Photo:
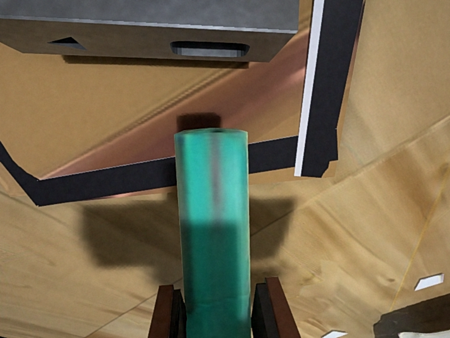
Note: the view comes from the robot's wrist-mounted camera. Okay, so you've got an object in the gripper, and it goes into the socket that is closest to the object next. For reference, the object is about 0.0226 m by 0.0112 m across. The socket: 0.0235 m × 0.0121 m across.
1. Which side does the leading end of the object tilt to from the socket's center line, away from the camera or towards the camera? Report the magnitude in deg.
1° towards
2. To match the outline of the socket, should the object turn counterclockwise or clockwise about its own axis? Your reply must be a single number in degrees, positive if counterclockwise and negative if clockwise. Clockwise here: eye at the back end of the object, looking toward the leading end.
-6
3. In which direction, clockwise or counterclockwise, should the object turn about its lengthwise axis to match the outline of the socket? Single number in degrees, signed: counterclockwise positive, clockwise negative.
-6
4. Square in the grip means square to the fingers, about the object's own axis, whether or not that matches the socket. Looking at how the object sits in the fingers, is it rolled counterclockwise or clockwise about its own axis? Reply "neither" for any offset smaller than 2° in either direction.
Counterclockwise
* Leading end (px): (211, 127)
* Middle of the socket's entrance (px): (210, 49)
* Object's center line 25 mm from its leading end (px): (214, 205)
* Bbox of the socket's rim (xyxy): [169, 41, 249, 57]
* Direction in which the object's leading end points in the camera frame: [-0.03, -0.99, -0.15]
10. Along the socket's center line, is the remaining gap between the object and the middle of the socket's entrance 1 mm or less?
No
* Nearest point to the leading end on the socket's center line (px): (210, 127)
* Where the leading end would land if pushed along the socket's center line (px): (210, 49)
